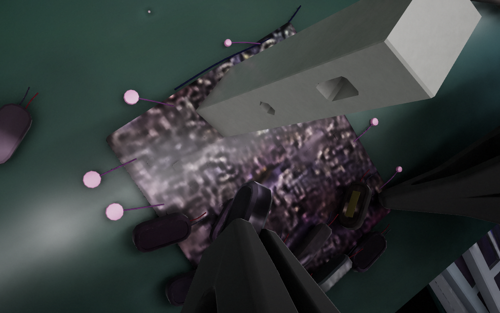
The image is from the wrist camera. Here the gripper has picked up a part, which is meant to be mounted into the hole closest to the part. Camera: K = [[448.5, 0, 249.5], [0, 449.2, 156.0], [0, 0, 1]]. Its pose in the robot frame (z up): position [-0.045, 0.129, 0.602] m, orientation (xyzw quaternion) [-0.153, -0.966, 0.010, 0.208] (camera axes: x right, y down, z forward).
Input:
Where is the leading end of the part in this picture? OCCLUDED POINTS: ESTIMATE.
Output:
(258, 183)
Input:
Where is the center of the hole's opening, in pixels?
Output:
(336, 89)
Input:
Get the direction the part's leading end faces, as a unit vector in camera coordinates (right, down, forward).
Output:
[0.36, -0.92, 0.17]
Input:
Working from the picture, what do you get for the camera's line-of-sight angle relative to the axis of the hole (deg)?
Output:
59 deg
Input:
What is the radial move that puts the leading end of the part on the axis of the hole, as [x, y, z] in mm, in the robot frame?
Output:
[-0.7, 1.1, 3.1]
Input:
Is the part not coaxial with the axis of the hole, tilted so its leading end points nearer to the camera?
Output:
yes
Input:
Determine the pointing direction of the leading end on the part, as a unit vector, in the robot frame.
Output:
[-0.65, -0.76, 0.06]
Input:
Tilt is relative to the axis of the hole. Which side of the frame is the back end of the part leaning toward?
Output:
Right
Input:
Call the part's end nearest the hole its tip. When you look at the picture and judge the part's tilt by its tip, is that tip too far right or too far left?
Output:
The tip is too far left.
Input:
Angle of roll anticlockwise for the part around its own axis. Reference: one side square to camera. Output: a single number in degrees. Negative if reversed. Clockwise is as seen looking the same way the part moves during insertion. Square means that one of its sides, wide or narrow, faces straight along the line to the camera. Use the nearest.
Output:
-26
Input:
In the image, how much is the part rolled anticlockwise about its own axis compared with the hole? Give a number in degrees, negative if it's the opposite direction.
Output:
0
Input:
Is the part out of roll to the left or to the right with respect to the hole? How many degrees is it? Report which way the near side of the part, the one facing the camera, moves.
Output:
0 deg
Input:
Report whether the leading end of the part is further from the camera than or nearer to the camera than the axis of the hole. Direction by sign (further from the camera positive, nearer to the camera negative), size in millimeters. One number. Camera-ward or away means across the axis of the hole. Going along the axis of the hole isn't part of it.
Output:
2.5
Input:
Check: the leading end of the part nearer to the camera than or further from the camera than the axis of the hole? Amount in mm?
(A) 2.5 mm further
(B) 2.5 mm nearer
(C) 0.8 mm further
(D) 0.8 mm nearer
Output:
A
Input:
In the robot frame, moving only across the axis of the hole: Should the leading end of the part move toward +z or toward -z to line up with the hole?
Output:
+z
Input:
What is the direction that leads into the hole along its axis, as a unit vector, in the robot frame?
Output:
[-0.83, -0.55, 0.00]
